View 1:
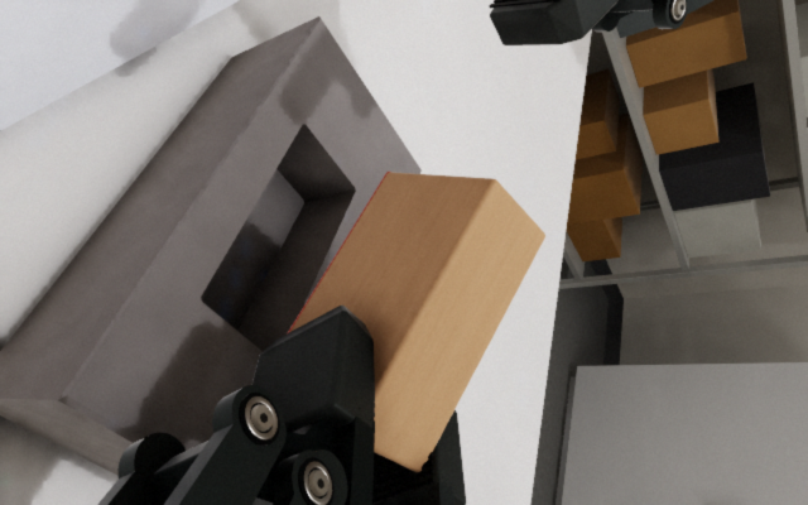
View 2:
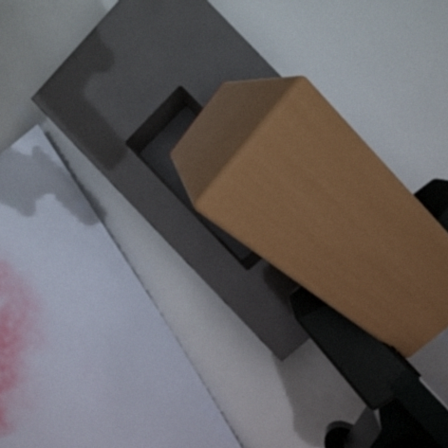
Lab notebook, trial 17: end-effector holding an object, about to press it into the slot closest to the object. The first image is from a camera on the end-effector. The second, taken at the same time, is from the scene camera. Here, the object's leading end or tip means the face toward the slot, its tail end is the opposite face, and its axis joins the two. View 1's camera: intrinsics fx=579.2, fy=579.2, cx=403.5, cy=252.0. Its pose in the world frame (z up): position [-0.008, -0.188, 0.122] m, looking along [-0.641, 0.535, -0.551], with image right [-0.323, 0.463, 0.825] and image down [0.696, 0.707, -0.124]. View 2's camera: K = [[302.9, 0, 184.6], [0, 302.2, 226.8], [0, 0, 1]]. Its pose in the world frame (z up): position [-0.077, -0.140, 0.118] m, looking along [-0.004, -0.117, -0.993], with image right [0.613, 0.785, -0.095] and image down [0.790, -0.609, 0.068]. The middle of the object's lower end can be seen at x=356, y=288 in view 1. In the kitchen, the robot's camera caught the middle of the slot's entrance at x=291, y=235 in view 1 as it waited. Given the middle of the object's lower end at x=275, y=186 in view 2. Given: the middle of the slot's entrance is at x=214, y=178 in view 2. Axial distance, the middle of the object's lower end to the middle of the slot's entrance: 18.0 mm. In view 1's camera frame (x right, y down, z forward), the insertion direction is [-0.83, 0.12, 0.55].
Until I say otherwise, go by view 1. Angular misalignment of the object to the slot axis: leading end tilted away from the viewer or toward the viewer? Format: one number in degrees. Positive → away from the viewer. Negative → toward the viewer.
21
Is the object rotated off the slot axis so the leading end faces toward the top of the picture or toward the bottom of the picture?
Up
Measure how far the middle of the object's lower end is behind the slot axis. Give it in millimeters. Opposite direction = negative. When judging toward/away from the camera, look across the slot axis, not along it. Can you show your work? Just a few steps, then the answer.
Leading end at x=356, y=288, slot at x=291, y=235
Gap along the axis ≈ 18.0 mm
Pushed straight in, it lands at x=290, y=296
Its miss has a component of 10.3 px toward the viewer
Scale that way ≈ 3.34 px/mm
Offset = 10.3 / 3.34 = 3.1 mm
Answer: -3.1
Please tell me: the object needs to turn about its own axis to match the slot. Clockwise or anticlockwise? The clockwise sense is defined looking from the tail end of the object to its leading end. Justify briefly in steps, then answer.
Across its leading end, its midline runs from x=295, y=391 to x=413, y=194
Matched to the slot, that would run from x=283, y=384 to x=422, y=204
So it's rolled about 8° anticlockwise
Answer: Clockwise
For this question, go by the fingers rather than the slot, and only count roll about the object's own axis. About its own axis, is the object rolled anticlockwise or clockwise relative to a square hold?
Anticlockwise
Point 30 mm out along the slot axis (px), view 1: x=406, y=212
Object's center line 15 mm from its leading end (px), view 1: x=403, y=305
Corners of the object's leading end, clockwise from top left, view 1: x=386, y=169, x=437, y=217, x=327, y=408, x=260, y=373
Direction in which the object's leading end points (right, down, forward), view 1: [-0.60, -0.15, 0.79]
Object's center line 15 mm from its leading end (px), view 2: x=310, y=212
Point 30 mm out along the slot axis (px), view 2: x=214, y=163
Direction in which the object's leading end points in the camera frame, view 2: [-0.13, -0.41, 0.90]
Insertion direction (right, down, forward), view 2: [0.10, -0.07, 0.99]
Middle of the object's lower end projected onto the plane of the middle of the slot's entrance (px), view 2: x=261, y=191
